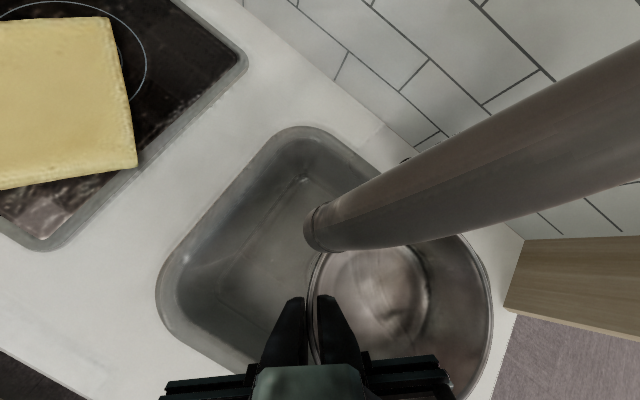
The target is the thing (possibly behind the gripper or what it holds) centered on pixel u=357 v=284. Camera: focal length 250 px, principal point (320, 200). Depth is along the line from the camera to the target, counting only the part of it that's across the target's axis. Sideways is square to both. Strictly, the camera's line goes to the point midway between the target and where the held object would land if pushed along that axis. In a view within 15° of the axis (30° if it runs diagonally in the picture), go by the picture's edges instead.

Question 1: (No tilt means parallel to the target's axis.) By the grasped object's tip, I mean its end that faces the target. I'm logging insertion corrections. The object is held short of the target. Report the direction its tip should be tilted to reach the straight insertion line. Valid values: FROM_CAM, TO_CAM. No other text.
TO_CAM
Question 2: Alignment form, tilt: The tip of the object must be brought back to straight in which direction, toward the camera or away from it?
The tip must be brought back 3° toward the camera.
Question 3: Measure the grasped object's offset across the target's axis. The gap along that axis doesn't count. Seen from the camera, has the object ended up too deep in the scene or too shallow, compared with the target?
Too deep
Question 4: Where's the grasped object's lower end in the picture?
(371, 292)
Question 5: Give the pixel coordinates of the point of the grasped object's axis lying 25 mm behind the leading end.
(386, 299)
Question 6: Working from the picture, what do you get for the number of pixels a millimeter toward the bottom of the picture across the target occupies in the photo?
1.3
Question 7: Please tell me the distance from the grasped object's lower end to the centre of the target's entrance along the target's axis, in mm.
5.9
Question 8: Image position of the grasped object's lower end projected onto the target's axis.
(360, 285)
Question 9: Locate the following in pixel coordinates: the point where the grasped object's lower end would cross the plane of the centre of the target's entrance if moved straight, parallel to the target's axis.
(367, 291)
